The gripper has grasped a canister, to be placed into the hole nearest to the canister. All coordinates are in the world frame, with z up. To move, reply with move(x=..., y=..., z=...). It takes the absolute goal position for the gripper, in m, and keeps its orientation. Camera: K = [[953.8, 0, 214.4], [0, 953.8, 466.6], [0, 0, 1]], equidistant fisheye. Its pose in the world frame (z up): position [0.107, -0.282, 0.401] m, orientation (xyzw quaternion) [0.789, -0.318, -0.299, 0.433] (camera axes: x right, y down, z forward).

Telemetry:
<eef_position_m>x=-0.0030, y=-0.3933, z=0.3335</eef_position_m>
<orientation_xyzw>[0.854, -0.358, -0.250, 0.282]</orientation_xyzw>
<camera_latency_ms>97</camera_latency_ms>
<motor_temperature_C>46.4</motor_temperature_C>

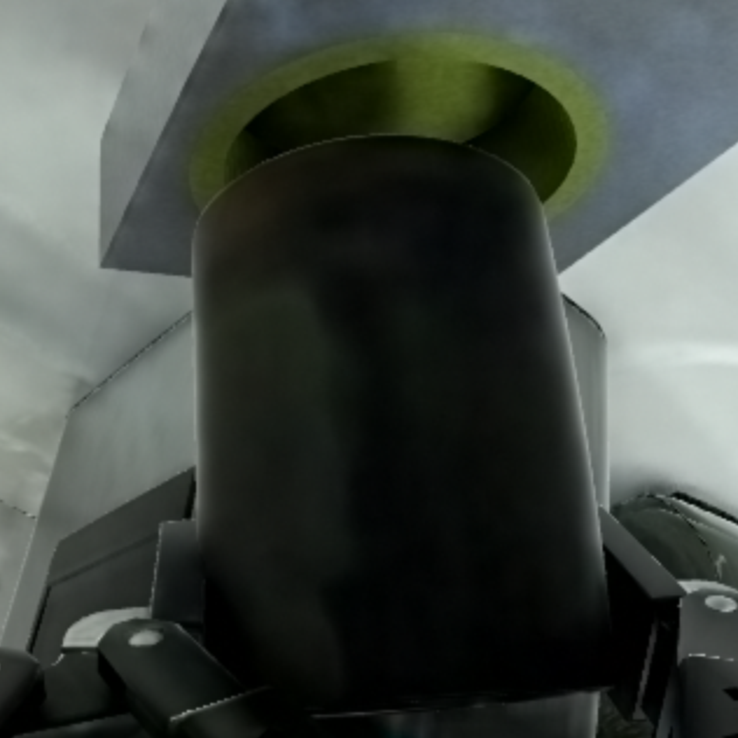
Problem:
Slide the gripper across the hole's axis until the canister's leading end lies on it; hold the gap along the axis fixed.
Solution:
move(x=0.0051, y=-0.3952, z=0.3329)
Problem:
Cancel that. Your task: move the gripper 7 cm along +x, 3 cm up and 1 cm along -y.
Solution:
move(x=0.0670, y=-0.4033, z=0.3635)
